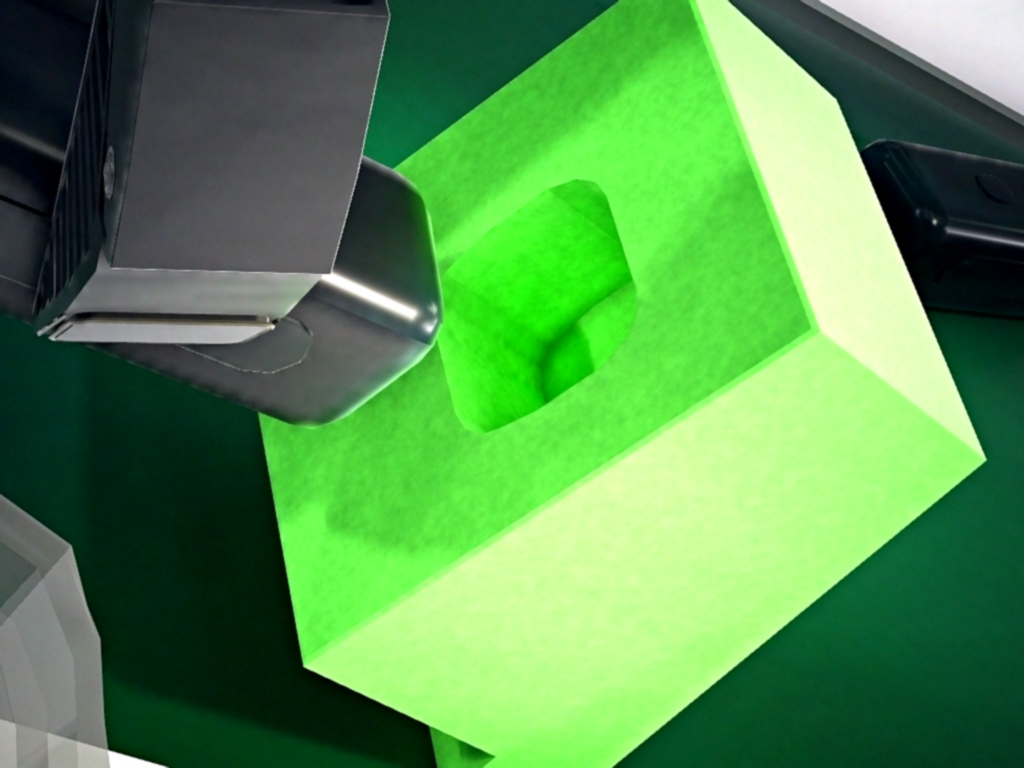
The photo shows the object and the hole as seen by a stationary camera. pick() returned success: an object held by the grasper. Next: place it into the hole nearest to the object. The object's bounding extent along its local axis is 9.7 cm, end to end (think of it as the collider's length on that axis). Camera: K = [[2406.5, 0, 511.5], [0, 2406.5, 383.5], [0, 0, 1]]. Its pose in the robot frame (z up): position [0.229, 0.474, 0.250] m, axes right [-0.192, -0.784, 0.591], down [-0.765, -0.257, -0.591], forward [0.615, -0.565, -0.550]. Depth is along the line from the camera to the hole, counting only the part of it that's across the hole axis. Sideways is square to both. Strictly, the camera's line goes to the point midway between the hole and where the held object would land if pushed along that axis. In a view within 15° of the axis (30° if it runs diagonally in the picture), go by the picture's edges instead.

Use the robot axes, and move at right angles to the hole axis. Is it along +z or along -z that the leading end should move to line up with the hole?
+z
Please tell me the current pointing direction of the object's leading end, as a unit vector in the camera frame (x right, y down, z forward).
[0.72, 0.31, 0.62]
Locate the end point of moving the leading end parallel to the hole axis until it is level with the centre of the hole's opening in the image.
x=452, y=360
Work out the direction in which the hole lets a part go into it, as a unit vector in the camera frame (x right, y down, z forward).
[0.61, 0.39, 0.68]
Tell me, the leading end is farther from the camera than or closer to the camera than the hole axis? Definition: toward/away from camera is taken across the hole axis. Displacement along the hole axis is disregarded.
farther
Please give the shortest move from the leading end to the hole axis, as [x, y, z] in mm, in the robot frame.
[0.3, -3.7, 14.7]
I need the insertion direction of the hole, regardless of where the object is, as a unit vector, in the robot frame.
[0.00, -0.97, -0.25]
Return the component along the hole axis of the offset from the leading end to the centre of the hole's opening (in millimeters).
16.7 mm
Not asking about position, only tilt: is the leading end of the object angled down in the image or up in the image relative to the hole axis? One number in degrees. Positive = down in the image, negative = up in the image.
-7.6
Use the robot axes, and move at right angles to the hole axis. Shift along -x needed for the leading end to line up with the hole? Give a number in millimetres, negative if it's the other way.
-0.3
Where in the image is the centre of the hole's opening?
x=530, y=304
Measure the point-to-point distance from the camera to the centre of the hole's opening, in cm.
35.1 cm
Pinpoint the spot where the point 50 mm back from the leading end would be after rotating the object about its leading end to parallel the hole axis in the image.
x=126, y=152
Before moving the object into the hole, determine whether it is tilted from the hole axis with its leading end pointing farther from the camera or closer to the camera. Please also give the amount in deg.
closer, 4.2°
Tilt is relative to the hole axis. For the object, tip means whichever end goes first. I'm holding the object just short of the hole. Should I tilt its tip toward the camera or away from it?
Away from the camera.
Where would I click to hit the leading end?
x=378, y=313
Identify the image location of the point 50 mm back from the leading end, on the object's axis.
x=88, y=188
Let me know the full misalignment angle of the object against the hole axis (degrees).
8.7°
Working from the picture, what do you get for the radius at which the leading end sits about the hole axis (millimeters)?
15.2 mm
